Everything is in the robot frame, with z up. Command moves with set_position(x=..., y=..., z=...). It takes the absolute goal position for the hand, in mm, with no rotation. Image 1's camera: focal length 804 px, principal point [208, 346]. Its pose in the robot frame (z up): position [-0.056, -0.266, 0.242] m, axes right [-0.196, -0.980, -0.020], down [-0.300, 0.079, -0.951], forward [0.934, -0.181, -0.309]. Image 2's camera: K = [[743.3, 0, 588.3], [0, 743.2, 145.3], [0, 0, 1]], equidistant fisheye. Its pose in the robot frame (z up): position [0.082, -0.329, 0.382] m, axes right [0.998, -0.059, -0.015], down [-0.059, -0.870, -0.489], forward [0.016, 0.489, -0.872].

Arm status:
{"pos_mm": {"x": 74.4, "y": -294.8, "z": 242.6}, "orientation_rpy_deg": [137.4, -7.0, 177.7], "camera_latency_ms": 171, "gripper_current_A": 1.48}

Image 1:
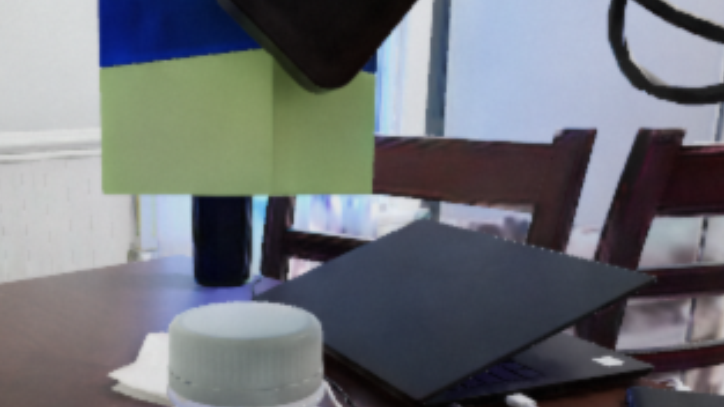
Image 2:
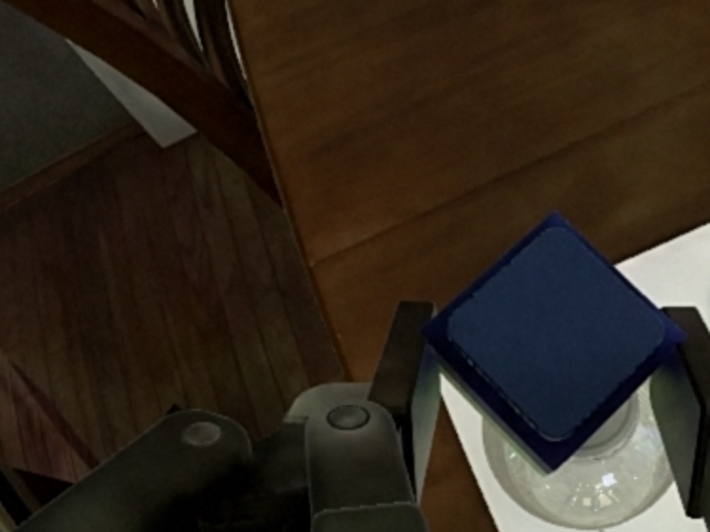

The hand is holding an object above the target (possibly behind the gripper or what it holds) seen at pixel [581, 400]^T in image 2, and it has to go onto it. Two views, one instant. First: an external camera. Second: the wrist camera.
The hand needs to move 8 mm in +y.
set_position(x=74.4, y=-286.8, z=242.6)
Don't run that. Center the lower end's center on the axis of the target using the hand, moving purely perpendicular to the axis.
set_position(x=81.8, y=-297.2, z=242.6)
